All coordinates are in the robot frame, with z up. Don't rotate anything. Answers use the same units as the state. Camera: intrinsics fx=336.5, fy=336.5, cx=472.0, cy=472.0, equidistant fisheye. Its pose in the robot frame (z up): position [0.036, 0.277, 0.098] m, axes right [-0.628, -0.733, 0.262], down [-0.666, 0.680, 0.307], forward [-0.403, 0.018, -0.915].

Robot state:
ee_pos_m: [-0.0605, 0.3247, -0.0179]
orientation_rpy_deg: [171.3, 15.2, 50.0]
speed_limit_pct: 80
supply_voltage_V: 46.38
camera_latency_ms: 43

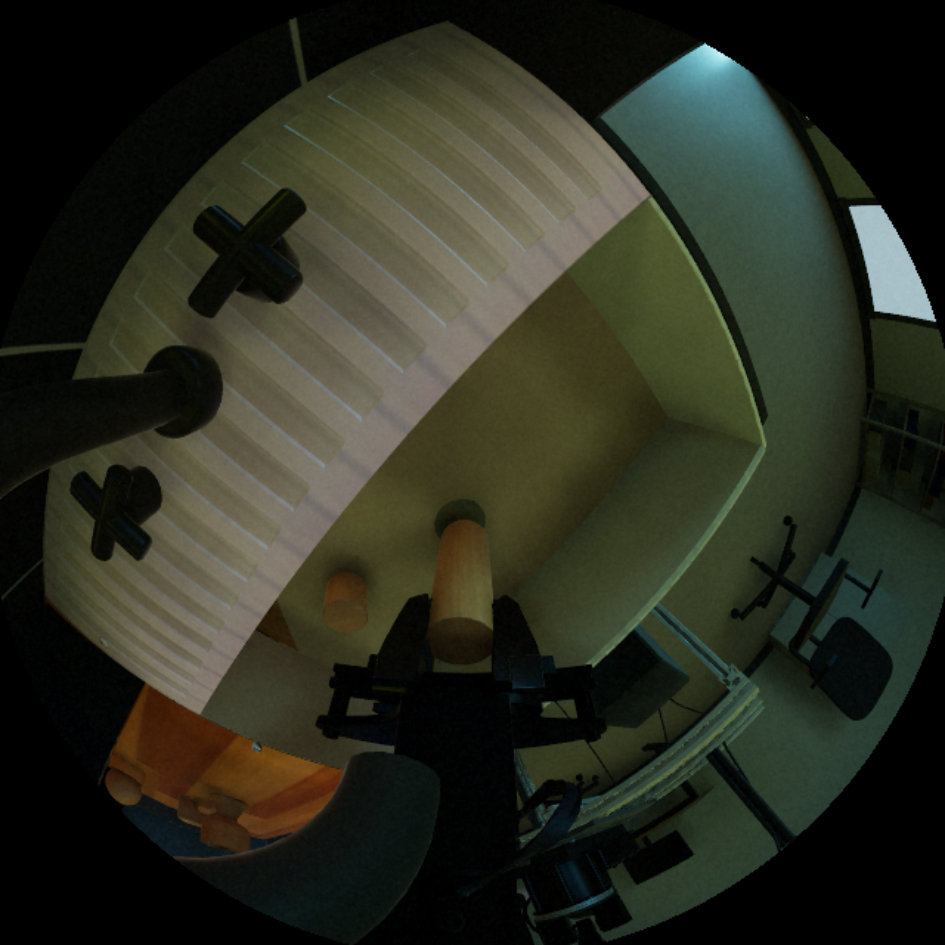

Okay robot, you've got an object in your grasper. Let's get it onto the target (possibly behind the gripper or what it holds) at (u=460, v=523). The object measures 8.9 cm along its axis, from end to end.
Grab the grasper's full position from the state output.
[-0.0605, 0.3247, -0.0179]
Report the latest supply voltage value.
46.38 V
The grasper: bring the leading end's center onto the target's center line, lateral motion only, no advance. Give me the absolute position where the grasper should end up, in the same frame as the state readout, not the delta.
[-0.0556, 0.3204, -0.0179]
